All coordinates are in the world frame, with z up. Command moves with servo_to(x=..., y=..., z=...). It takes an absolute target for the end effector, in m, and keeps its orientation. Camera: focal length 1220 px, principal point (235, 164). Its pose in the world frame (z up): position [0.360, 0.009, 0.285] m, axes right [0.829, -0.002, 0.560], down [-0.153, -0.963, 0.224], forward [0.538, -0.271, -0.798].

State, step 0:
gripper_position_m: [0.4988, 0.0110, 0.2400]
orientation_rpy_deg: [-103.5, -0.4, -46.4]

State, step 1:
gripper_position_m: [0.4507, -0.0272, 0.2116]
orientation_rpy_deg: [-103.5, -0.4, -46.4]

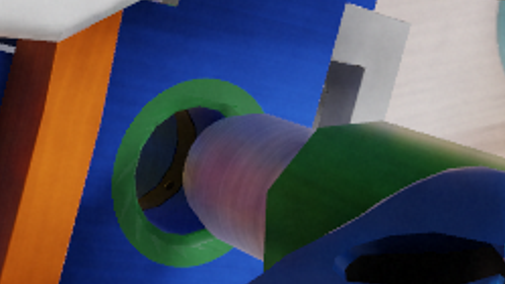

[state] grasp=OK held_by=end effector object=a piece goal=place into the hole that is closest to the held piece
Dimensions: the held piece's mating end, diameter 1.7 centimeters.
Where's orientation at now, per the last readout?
[-103.5, -0.4, -46.4]
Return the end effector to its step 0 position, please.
servo_to(x=0.4988, y=0.0110, z=0.2400)
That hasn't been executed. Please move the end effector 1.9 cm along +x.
servo_to(x=0.4697, y=-0.0272, z=0.2116)
